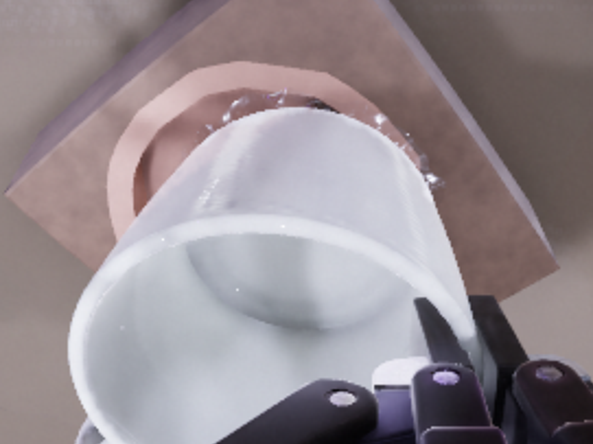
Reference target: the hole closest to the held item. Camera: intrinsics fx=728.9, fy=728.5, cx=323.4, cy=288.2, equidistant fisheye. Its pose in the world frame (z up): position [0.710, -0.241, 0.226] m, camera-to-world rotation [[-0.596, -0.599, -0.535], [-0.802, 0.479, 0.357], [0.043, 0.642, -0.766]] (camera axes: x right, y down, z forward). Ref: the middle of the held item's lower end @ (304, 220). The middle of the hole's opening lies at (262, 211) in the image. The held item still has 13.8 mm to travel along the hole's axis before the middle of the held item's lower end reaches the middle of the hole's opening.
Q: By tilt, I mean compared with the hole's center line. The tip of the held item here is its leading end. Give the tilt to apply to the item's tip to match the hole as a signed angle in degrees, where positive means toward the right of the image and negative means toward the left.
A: -6.5°
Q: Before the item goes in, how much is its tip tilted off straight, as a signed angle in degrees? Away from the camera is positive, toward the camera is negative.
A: +2.1°
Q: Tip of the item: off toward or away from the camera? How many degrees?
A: Away, 2.1°
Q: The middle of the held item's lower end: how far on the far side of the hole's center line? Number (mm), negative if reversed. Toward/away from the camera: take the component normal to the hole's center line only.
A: -5.9
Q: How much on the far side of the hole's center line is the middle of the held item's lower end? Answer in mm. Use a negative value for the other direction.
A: -5.9
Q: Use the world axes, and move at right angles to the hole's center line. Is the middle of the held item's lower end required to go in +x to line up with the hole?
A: yes
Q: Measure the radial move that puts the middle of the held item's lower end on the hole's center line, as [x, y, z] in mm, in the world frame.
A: [3.1, 13.3, 0.0]
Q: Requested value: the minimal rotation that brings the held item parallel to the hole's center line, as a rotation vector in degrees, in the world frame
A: [4, -6, 0]
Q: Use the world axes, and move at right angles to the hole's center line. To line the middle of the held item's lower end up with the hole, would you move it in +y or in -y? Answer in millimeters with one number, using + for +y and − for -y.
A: 13.3
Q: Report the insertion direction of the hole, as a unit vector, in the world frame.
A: [0.00, 0.00, -1.00]
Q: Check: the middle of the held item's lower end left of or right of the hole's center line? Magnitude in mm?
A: right, 12.3 mm
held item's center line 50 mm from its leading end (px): (284, 337)
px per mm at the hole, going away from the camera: 2.7
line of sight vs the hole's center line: 33.8°
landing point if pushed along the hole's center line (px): (303, 194)
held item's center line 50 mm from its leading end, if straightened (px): (309, 344)
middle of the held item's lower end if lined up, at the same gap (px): (261, 237)
